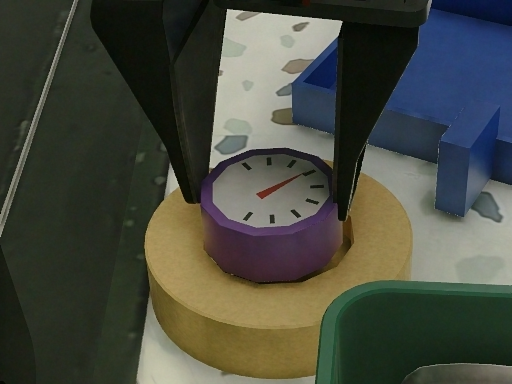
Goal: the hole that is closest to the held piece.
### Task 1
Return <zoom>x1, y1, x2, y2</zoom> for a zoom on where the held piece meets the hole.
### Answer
<zoom>170, 100, 430, 360</zoom>
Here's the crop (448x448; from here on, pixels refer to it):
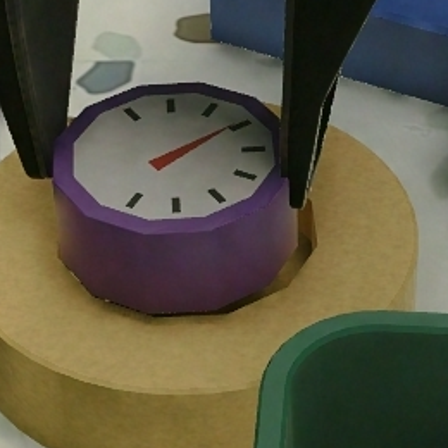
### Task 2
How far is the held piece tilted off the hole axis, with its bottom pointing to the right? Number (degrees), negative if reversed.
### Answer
+1
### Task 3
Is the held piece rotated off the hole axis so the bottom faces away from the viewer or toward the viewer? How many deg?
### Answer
0°
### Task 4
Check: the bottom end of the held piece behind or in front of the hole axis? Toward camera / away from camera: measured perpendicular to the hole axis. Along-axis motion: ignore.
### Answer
In front
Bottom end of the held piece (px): (177, 233)
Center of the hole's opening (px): (186, 228)
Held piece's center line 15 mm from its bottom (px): (174, 174)
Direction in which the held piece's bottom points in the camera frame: [0.05, 0.78, 0.62]
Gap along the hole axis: 2.9 mm
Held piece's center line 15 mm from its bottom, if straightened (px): (175, 173)
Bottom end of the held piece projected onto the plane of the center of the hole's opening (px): (178, 244)
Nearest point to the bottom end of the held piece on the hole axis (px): (185, 217)
